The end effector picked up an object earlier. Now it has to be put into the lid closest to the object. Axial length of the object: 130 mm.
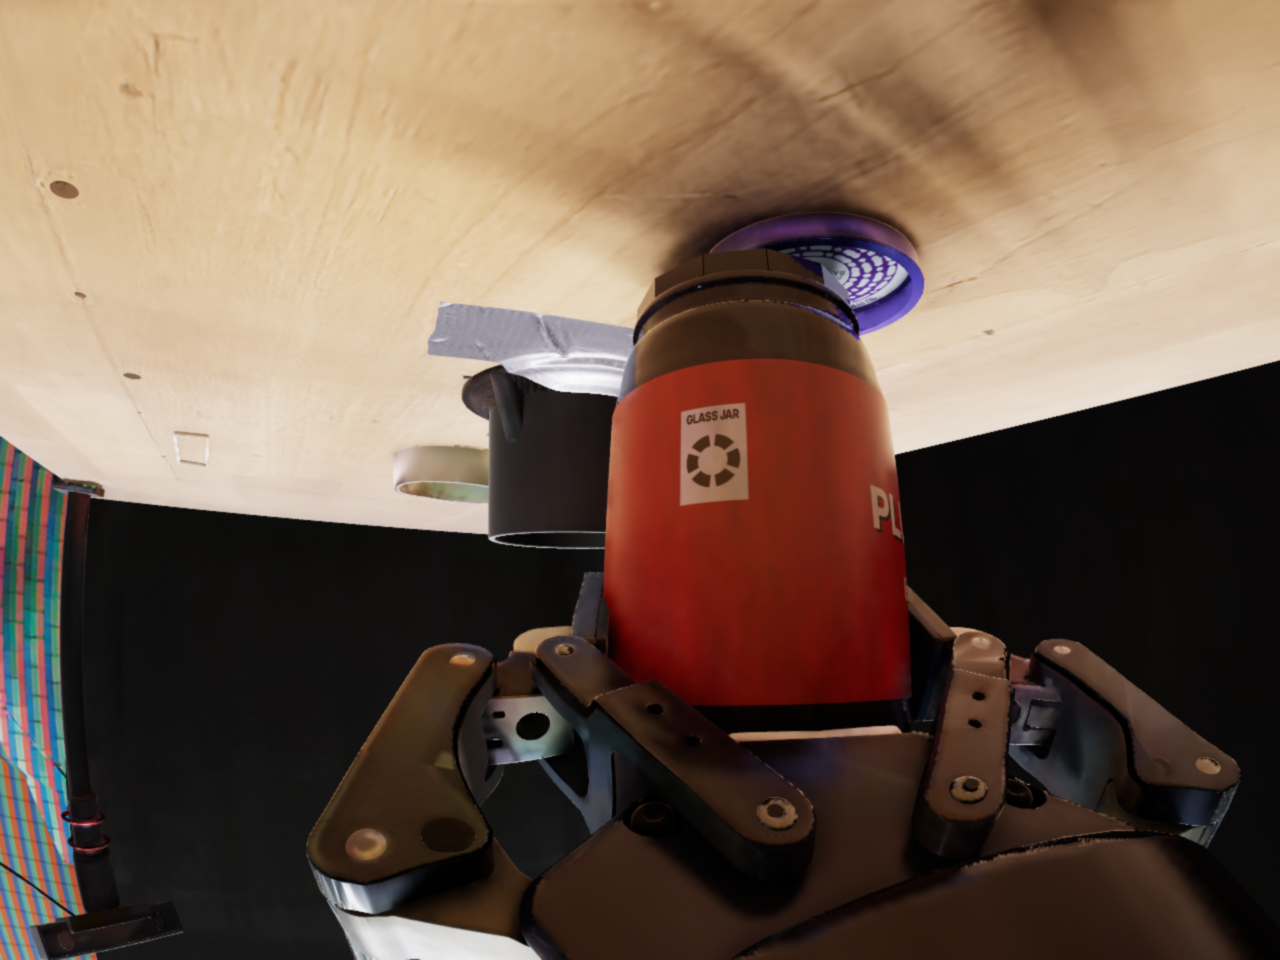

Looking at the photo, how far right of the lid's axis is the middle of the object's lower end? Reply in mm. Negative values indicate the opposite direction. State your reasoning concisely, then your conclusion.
Leading end at (744, 312), lid at (811, 298)
Gap along the axis ≈ 6.0 mm
Pushed straight in, it lands at (742, 293)
Its miss has a component of 68.2 px left
Scale that way ≈ 3.45 px/mm
Offset = 68.2 / 3.45 = 19.8 mm
Answer: -19.8
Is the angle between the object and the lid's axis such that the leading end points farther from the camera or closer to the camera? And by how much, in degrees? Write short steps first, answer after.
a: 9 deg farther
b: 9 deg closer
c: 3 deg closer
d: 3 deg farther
If it were straight, the object would be seen about 65° from end-on
It's seen about 56° from end-on
Its back end leans 65 - 56 = 9° closer to the camera, so its leading end points farther from the camera
Answer: a
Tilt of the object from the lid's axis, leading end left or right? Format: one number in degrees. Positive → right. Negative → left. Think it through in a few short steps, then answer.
Leading end at (744, 312)
50 mm back along its center line: (752, 481)
If it were straight, that would be at (754, 488)
The difference has a component of 0.1 px left
At about 3.9 px/mm, that's 0.1 / 3.9 = 0.0 mm
Its back end leans asin(0.0 / 50) = 0° that way
Answer: 0
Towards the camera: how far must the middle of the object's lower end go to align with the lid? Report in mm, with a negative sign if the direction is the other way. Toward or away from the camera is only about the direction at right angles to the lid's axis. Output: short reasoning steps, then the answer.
Leading end at (744, 312), lid at (811, 298)
Gap along the axis ≈ 6.0 mm
Pushed straight in, it lands at (742, 293)
Its miss has a component of 9.6 px closer to the camera
Scale that way ≈ 1.55 px/mm
Offset = 9.6 / 1.55 = 6.2 mm
Answer: -6.2
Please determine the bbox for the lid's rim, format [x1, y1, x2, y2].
[711, 245, 911, 337]
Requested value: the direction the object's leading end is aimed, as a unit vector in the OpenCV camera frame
[0.03, -0.95, 0.33]
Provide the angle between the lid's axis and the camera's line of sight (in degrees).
64 deg
